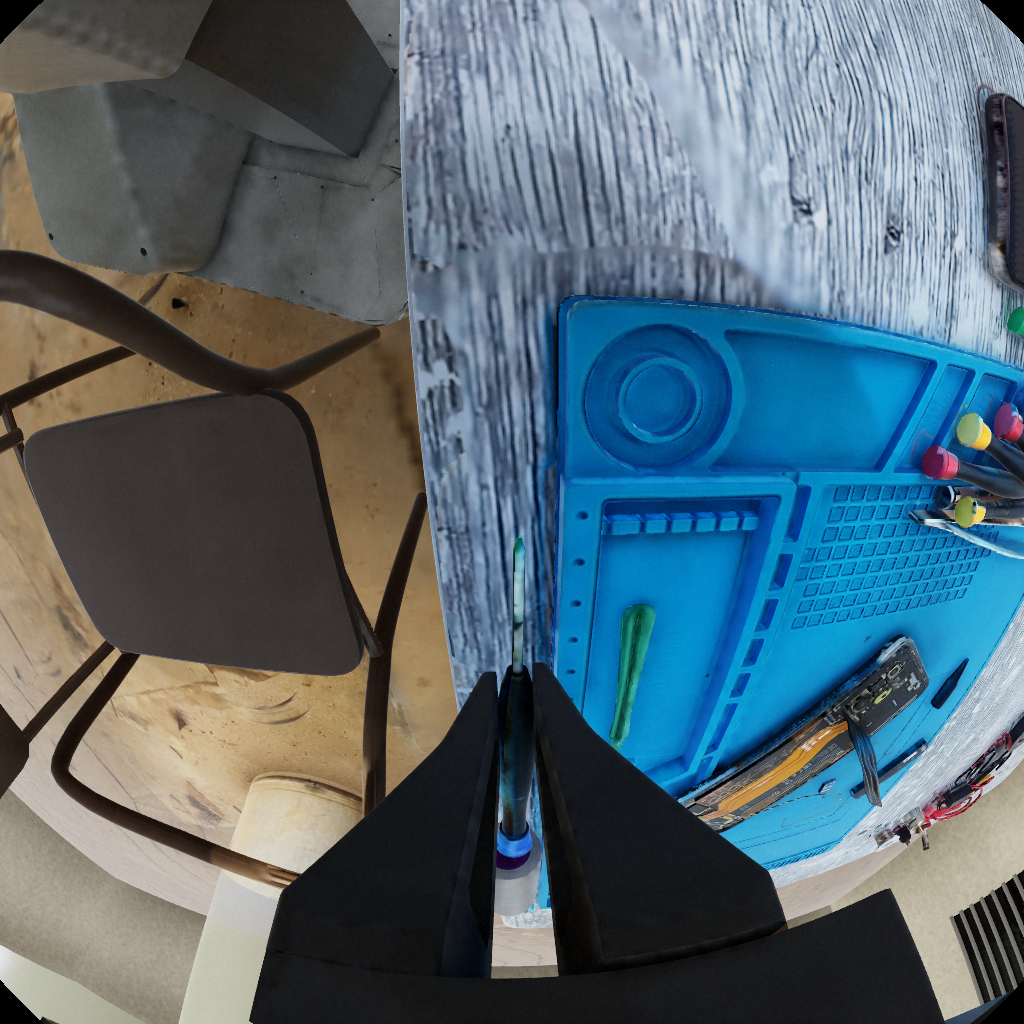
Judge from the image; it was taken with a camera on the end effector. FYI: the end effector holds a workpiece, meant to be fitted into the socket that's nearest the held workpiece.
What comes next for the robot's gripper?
Tilt the workpiece's tail end 4.8 degrees towards the camera, pivoting on its leading end. Shift the workpiece 2 mm left. Then push it straight in.
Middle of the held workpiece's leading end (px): [513, 843]
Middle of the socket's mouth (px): [507, 850]
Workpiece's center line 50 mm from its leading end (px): [515, 762]
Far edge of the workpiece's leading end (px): [513, 828]
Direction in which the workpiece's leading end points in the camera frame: [-0.01, 0.92, 0.39]
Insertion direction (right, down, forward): [0.00, 0.88, 0.47]
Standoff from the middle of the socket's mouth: 8 mm
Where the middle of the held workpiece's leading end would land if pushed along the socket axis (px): [513, 850]
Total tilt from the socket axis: 4.9 degrees
